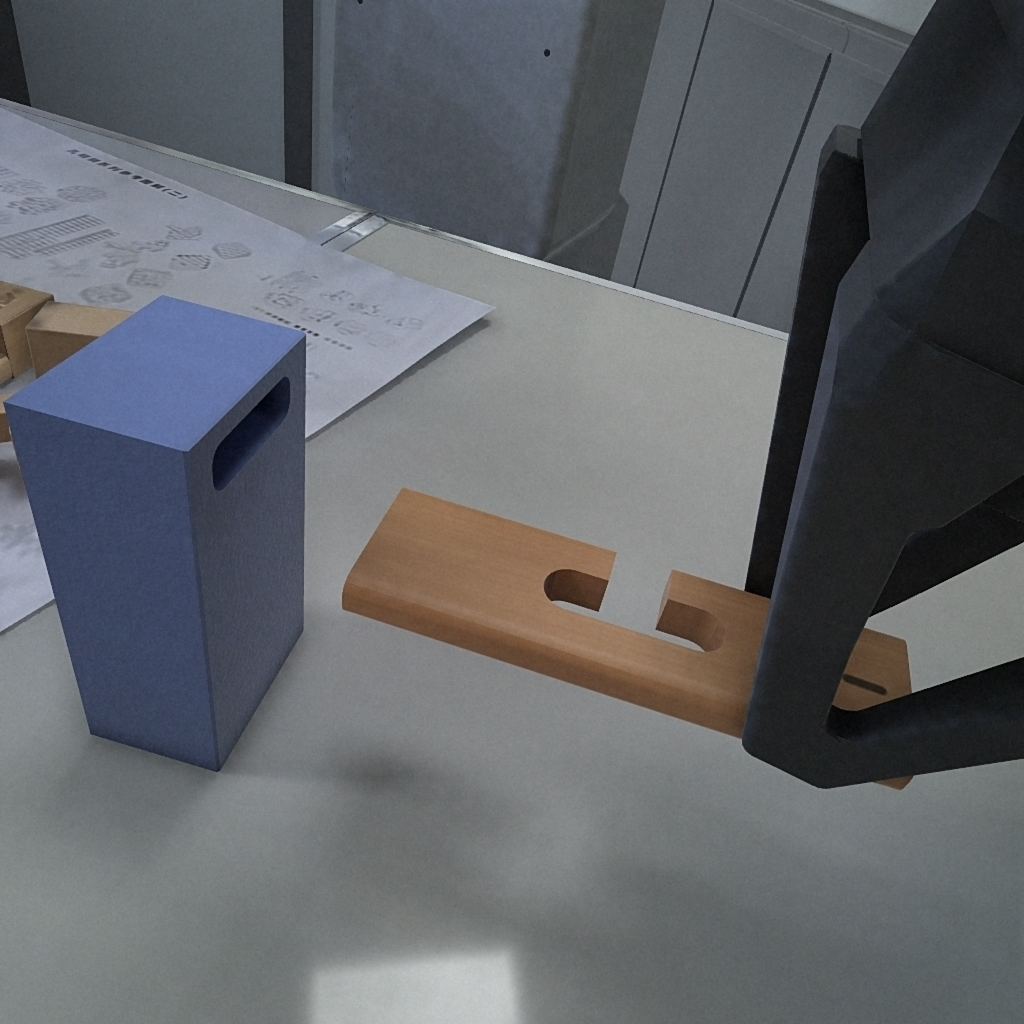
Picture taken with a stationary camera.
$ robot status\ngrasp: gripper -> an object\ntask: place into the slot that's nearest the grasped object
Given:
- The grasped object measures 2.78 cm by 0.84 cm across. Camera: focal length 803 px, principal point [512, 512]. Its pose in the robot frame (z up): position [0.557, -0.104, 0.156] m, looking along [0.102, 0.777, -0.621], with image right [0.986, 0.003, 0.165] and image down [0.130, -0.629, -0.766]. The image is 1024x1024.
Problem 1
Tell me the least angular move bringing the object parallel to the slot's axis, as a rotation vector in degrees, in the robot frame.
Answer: [0, 0, 3]
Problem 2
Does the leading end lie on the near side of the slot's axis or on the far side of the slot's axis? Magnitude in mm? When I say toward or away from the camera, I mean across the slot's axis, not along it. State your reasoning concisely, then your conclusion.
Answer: Leading end at [375, 545], slot at [254, 430]
Gap along the axis ≈ 24.5 mm
Pushed straight in, it lands at [245, 509]
Its miss has a component of 12.8 px to the far side
Scale that way ≈ 2.24 px/mm
Offset = 12.8 / 2.24 = 5.7 mm
=> 5.7 mm to the far side
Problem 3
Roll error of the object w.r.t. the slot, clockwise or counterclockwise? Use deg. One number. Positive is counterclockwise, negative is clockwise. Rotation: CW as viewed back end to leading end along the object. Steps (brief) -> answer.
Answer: Across its leading end, its midline runs from [341, 601] to [405, 497]
Matched to the slot, that would run from [342, 596] to [405, 501]
So it's rolled about 5° counterclockwise
=> 5
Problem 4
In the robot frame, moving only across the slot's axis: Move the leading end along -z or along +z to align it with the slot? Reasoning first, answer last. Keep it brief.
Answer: Move toward the bottom of the picture ≈ -13.7 mm, along [-0.14, -0.64, -0.76]
Move to the far side ≈ -5.7 mm, along [0.16, 0.74, -0.65]
z: -13.7 × -0.76 + -5.7 × -0.65 = 14.1 mm
=> +z
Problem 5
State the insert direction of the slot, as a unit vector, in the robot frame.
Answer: [-0.98, 0.21, 0.00]
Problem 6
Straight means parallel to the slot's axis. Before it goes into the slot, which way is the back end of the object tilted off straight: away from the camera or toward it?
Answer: The back end is tilted 3° toward the camera.
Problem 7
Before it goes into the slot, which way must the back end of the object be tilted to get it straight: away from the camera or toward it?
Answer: The back end must be tilted 3° away from the camera.
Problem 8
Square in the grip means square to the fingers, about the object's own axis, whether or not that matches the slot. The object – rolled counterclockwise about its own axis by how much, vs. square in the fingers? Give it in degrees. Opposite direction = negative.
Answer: 3
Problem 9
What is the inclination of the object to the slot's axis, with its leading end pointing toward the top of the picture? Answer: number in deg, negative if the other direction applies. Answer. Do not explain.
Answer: 2
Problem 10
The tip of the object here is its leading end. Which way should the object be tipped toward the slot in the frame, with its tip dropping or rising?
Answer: dropping
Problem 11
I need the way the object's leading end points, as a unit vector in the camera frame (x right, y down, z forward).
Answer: [-0.95, -0.29, 0.11]
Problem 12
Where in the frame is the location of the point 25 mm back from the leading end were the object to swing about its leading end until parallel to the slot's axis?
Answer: [512, 583]
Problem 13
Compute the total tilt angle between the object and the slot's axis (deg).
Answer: 3
